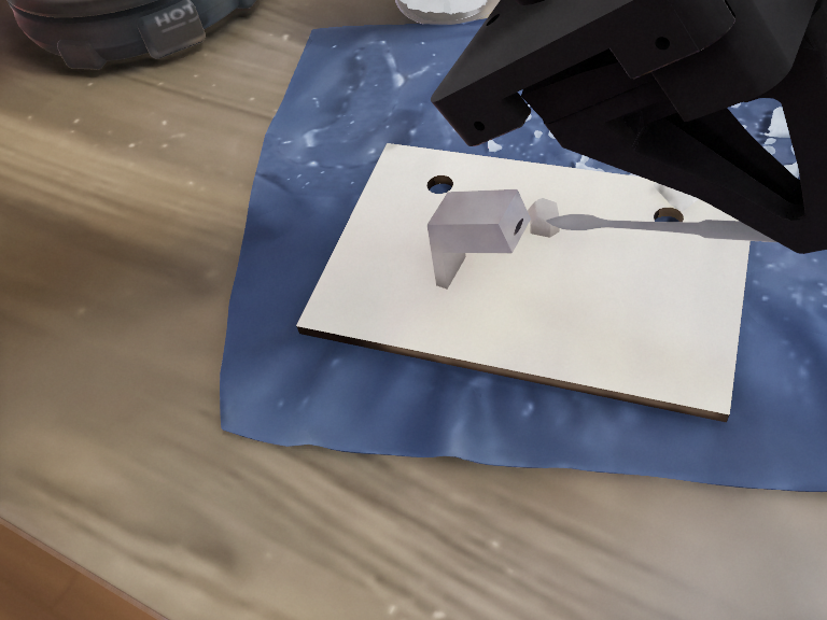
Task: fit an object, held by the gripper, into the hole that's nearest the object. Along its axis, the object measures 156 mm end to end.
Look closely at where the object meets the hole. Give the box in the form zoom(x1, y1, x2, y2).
zoom(470, 170, 620, 320)
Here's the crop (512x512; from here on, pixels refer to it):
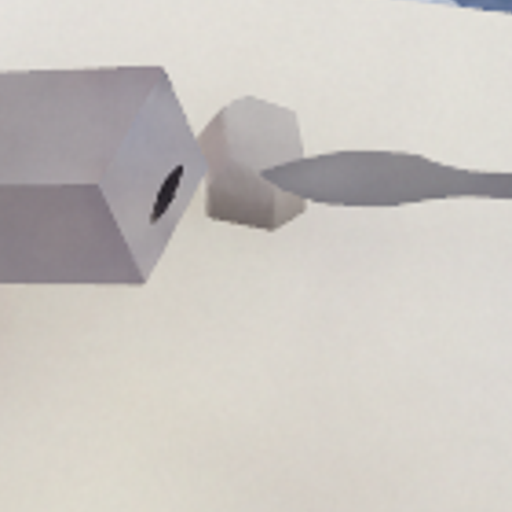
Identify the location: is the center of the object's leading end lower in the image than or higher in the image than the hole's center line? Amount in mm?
Higher, 1.9 mm
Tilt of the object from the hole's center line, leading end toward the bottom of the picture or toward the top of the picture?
Up
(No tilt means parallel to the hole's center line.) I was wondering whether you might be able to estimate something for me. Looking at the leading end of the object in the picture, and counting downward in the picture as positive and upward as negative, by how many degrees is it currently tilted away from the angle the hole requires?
-4°
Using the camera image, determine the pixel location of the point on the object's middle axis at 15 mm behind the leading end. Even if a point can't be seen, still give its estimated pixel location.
[408, 181]
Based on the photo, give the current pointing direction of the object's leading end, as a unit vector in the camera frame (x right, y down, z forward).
[-0.82, -0.12, 0.57]
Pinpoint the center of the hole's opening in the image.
[166, 193]
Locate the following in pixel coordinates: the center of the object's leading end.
[260, 172]
